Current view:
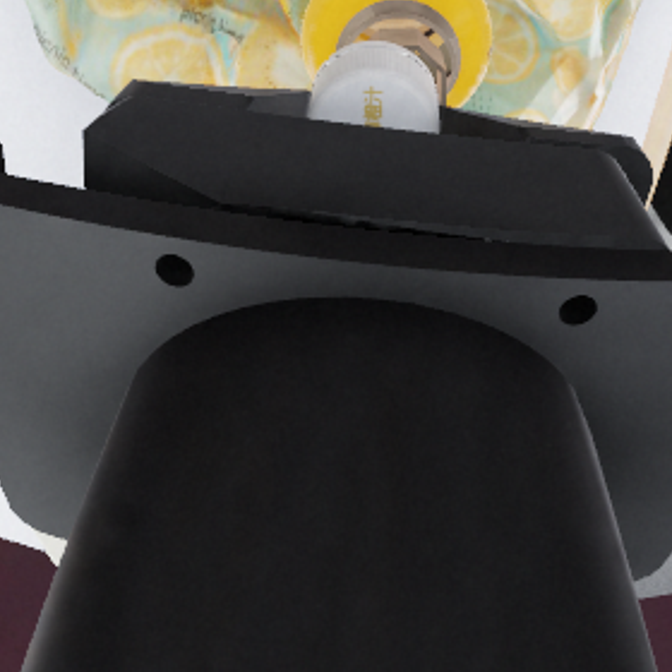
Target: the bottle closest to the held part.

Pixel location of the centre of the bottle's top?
(399, 90)
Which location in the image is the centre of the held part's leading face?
(373, 99)
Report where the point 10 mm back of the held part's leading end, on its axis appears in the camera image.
(373, 116)
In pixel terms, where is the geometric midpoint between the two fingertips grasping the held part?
(371, 123)
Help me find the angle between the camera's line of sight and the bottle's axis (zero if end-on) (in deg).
22°
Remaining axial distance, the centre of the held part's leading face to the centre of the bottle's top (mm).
7 mm
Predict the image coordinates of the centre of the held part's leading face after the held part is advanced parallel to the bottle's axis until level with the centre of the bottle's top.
(374, 88)
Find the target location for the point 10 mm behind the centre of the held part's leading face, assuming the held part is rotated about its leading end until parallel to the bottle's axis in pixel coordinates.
(373, 116)
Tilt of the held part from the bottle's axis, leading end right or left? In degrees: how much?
0°
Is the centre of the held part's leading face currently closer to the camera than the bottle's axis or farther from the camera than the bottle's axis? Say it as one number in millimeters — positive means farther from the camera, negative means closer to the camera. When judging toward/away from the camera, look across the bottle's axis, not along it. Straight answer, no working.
-1
